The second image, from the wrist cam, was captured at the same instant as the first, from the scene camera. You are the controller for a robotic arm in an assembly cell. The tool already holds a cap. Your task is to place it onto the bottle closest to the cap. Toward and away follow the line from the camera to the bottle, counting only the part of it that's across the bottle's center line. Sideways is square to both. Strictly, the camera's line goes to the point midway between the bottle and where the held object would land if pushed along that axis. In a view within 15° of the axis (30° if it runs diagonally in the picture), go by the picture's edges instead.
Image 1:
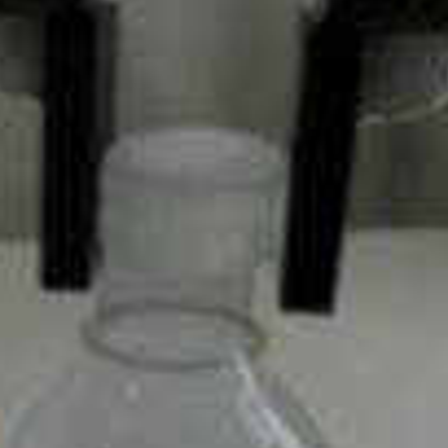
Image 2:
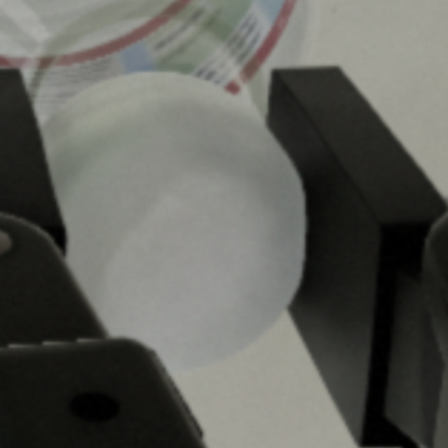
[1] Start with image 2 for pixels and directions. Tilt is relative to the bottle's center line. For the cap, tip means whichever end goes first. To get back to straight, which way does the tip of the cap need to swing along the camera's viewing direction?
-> Toward the camera
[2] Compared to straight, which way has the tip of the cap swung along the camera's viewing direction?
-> Away from the camera
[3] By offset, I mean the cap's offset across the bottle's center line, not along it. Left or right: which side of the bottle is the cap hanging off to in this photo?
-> left
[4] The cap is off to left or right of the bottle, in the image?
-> Left
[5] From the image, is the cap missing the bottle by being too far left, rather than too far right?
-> Yes
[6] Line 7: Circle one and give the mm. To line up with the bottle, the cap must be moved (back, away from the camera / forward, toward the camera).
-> Forward, toward the camera, 1.7 mm
